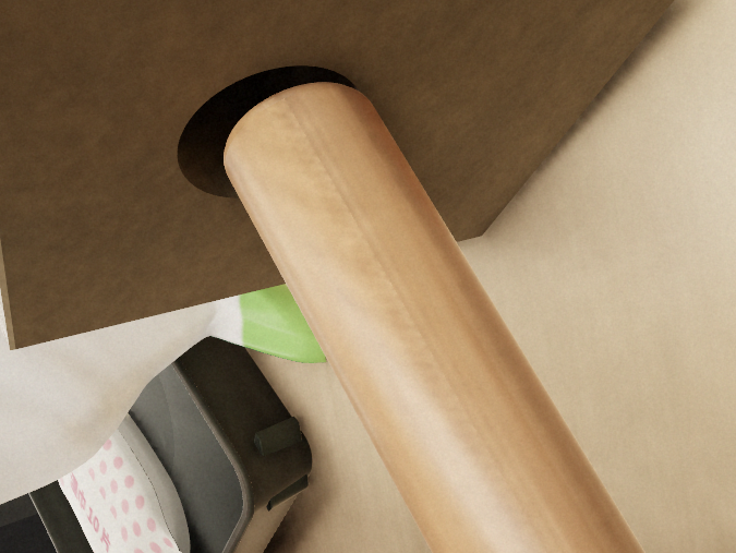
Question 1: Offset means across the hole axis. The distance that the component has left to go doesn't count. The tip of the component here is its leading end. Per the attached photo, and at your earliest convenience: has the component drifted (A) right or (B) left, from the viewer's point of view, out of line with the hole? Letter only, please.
A
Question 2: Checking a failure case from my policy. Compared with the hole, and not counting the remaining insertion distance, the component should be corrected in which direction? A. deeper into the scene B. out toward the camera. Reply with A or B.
A
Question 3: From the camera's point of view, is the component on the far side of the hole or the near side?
The near side
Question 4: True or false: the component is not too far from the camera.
True
